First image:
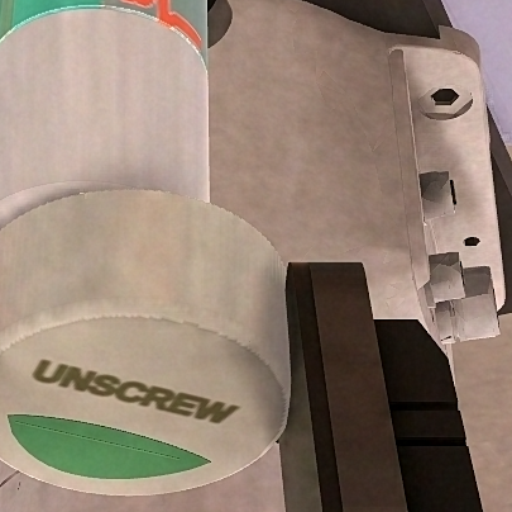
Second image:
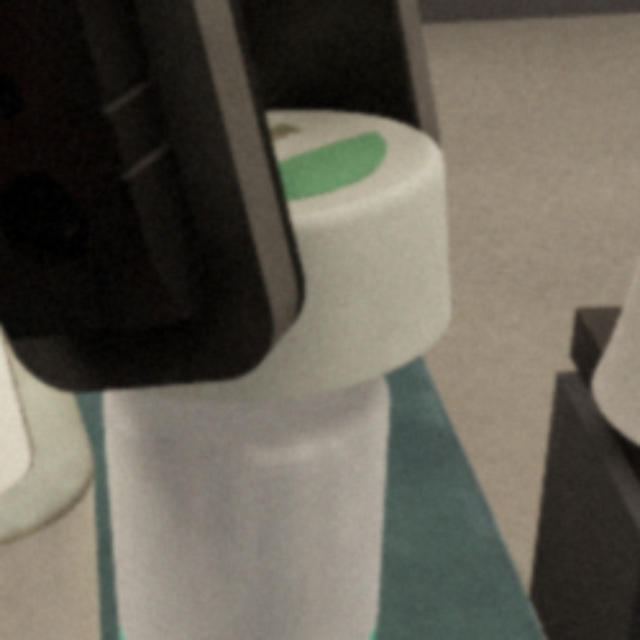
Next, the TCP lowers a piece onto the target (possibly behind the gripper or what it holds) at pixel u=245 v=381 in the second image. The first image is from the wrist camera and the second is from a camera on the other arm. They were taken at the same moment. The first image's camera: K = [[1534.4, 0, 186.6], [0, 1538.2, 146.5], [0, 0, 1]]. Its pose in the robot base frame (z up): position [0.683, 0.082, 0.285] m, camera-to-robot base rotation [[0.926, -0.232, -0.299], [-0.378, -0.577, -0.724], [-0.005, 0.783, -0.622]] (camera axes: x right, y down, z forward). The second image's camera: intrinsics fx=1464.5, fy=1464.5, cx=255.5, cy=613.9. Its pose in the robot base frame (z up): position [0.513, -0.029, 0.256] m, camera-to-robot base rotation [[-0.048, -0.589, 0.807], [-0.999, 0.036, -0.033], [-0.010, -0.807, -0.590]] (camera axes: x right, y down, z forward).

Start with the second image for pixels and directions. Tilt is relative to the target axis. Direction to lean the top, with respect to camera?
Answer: Toward the camera.
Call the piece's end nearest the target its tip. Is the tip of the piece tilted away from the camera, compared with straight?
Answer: No
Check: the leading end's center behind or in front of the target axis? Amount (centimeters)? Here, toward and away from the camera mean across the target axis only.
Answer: Behind, 0.40 cm
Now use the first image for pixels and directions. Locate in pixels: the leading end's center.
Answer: (130, 294)
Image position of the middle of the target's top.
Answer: (88, 264)
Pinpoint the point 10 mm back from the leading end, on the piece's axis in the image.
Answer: (128, 377)
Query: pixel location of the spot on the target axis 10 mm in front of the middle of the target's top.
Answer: (83, 350)
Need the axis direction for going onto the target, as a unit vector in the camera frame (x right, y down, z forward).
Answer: [0.01, -0.78, 0.62]
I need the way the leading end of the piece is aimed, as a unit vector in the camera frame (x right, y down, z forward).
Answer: [-0.01, -0.72, 0.69]
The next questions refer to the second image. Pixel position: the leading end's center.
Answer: (264, 323)
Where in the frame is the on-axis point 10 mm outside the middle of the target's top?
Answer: (244, 270)
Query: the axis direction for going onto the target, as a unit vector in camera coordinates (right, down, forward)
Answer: [0.01, 0.81, 0.59]
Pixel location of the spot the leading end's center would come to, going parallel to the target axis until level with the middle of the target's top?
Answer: (264, 360)
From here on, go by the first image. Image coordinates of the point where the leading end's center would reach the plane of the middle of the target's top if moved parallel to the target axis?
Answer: (131, 265)
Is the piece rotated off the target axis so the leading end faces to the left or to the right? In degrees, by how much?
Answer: Left, 1 deg
